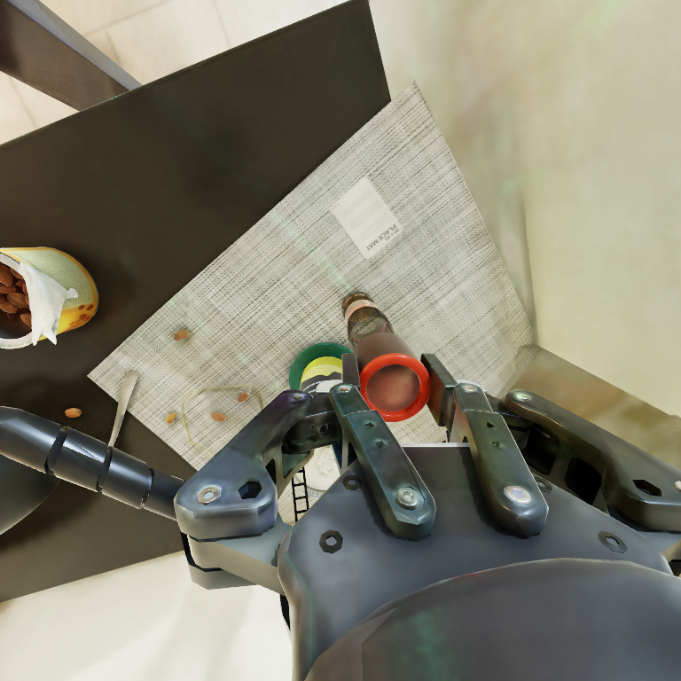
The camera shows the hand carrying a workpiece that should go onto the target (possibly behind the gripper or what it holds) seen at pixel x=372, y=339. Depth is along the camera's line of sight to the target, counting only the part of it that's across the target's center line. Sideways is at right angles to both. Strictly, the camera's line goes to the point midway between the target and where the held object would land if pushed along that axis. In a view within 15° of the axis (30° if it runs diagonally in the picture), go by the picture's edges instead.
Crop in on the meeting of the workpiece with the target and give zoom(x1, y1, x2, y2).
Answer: zoom(310, 270, 420, 380)
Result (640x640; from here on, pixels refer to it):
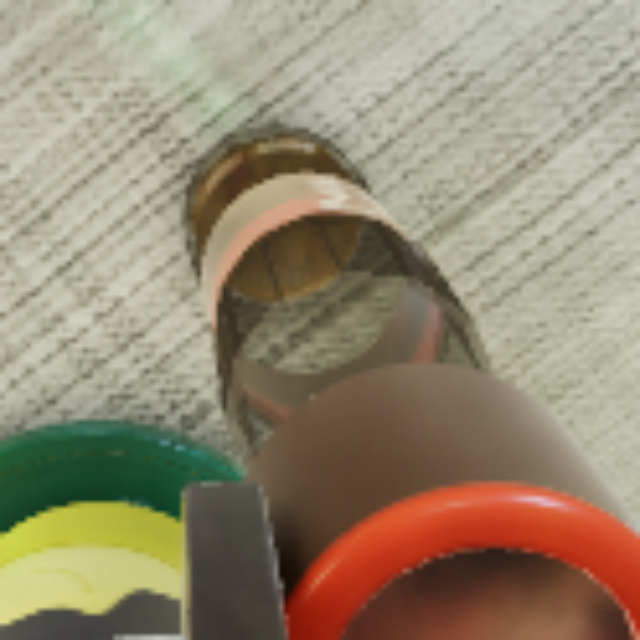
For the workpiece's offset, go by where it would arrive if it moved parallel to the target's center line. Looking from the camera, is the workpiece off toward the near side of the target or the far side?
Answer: Far side
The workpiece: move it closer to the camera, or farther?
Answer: Closer
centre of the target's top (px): [360, 403]
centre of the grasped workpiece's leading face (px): [415, 538]
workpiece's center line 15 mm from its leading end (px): [437, 597]
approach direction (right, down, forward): [-0.03, -0.32, 0.95]
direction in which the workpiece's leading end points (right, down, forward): [-0.01, -0.32, 0.95]
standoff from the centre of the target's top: 33.0 mm
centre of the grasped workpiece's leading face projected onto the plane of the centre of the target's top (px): [374, 434]
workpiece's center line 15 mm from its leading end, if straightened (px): [439, 597]
